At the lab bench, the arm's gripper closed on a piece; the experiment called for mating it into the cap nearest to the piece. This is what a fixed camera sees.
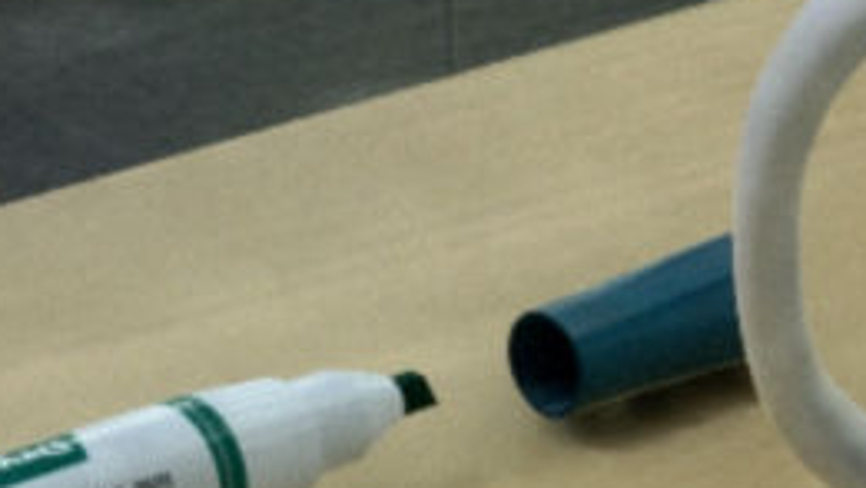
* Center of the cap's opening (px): [545, 364]
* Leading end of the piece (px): [432, 391]
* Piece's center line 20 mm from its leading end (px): [312, 433]
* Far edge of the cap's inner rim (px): [515, 375]
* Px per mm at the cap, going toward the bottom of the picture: 7.8
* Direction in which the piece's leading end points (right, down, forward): [0.76, -0.27, 0.60]
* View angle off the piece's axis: 52°
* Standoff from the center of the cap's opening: 19 mm
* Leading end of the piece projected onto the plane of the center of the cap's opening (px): [545, 350]

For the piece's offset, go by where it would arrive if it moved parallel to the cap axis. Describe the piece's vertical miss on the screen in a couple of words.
Too far up

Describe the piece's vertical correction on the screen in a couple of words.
Move it down

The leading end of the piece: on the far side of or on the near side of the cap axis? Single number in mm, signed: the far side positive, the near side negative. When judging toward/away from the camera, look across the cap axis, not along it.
-1
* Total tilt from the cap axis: 0°
